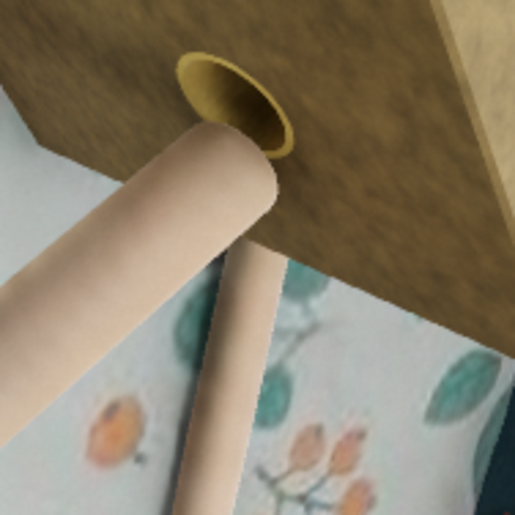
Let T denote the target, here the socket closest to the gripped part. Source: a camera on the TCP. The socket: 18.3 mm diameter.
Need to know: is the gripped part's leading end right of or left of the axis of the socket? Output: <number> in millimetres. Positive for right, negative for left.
6.3
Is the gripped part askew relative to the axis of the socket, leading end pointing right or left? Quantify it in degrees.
Right, 6°
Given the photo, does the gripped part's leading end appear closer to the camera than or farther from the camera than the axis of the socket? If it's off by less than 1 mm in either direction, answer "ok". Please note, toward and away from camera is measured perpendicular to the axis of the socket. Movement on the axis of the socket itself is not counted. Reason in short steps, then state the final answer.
Leading end at (248, 151), socket at (232, 105)
Gap along the axis ≈ 2.1 mm
Pushed straight in, it lands at (257, 142)
Its miss has a component of 11.7 px farther from the camera
Scale that way ≈ 2.98 px/mm
Offset = 11.7 / 2.98 = 3.9 mm
Answer: Farther
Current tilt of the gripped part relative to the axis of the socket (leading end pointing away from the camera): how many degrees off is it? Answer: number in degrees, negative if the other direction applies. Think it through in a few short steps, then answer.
Leading end at (248, 151)
30 mm back along its center line: (104, 275)
If it were straight, that would be at (118, 291)
The difference has a component of 0.6 px closer to the camera
At about 1.71 px/mm, that's 0.6 / 1.71 = 0.4 mm
Its tail end leans asin(0.4 / 30) = 1° that way, so its leading end points farther from the camera
Answer: 1
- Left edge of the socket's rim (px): (185, 65)
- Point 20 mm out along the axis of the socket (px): (146, 195)
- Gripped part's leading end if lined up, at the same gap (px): (223, 114)
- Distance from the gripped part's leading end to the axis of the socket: 7.4 mm
